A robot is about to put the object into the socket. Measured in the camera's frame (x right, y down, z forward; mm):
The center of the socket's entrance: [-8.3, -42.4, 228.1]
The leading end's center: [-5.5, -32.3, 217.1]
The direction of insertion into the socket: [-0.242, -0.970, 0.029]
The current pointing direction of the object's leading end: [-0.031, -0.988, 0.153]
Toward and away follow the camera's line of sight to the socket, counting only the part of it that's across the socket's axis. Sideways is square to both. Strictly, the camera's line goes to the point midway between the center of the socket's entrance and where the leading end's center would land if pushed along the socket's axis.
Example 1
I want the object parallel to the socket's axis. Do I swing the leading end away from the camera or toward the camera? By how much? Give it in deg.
toward, 7°

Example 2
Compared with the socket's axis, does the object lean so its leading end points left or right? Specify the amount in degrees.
right, 12°

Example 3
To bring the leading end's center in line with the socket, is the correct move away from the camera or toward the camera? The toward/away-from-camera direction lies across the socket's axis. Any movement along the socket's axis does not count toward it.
away
